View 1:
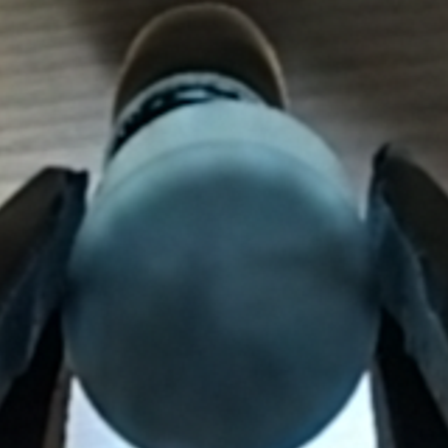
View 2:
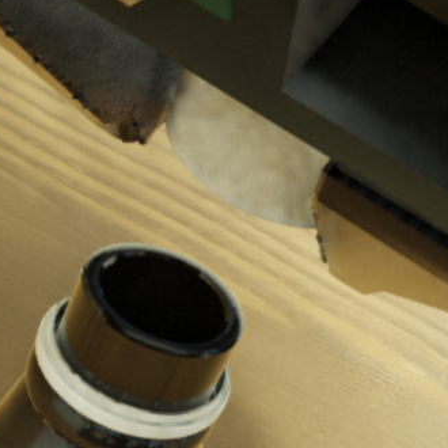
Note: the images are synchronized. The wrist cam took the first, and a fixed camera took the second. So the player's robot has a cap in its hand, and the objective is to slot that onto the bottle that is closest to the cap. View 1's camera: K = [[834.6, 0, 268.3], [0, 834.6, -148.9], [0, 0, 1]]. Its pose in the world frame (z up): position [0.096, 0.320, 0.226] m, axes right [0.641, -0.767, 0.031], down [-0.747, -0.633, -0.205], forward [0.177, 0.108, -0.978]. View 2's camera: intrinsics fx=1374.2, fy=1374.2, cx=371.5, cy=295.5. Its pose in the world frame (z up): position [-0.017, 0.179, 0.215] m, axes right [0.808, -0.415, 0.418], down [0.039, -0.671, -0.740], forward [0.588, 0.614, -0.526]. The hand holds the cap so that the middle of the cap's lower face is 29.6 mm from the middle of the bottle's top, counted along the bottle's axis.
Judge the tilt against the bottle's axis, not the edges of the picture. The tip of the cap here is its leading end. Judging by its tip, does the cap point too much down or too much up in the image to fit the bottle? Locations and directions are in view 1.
up
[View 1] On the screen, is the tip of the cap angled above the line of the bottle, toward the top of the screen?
Yes
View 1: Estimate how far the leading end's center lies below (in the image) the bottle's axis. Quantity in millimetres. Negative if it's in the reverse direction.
+0.3
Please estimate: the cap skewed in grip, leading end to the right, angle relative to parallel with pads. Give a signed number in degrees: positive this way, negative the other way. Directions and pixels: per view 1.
0
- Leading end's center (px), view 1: (224, 241)
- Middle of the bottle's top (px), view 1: (191, 186)
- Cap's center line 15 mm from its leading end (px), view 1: (222, 305)
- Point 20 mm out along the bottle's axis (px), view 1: (181, 218)
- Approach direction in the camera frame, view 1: [-0.03, 0.20, 0.98]
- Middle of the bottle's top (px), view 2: (165, 295)
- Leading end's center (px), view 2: (274, 150)
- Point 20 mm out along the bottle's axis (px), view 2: (215, 185)
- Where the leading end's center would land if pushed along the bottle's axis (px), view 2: (195, 316)
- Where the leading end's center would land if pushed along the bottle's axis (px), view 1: (228, 189)
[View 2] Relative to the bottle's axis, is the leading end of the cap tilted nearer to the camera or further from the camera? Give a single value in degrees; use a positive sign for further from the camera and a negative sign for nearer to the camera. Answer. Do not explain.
+7
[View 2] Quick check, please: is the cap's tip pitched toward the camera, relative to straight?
No
